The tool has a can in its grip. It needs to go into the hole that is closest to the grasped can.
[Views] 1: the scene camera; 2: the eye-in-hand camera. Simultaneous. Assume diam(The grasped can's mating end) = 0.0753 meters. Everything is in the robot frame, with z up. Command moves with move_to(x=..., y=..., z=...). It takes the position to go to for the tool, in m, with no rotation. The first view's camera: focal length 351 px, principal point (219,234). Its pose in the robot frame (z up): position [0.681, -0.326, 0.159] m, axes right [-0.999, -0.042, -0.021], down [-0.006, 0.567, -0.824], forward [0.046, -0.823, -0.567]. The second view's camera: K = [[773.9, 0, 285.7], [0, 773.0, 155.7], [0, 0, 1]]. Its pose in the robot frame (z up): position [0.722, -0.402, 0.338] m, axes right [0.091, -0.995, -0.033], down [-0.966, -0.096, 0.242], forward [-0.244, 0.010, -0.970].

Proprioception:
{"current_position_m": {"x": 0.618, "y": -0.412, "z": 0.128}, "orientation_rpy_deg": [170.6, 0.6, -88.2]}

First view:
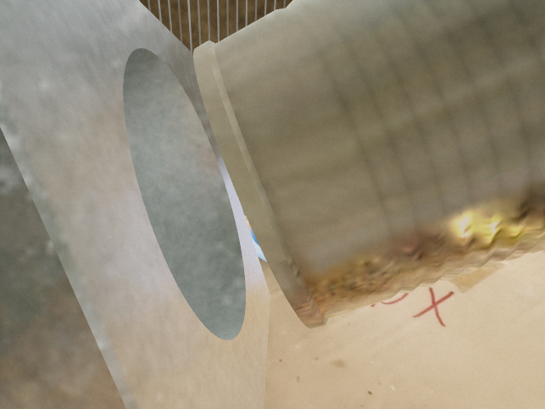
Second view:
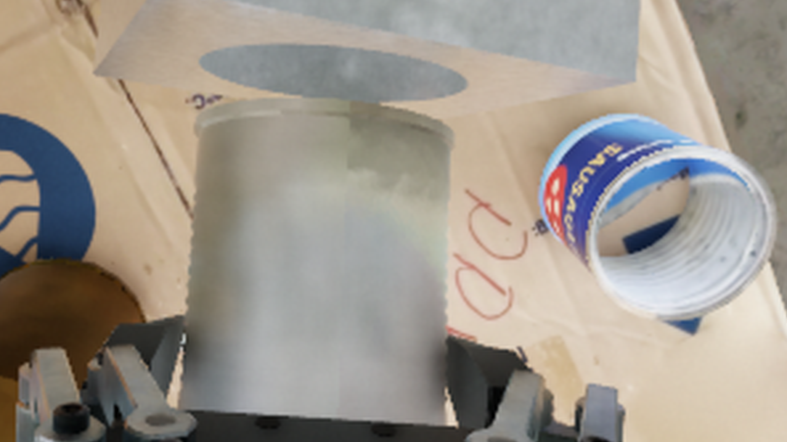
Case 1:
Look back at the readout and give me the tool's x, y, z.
{"x": 0.618, "y": -0.412, "z": 0.128}

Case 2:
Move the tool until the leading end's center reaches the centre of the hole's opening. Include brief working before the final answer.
Now at {"x": 0.618, "y": -0.412, "z": 0.128}
Move by {"x": 0.016, "y": -0.001, "z": -0.002}
x: 0.618 + 0.016 = 0.634
y: -0.412 - 0.001 = -0.413
z: 0.128 - 0.002 = 0.126
Answer: move_to(x=0.634, y=-0.413, z=0.126)
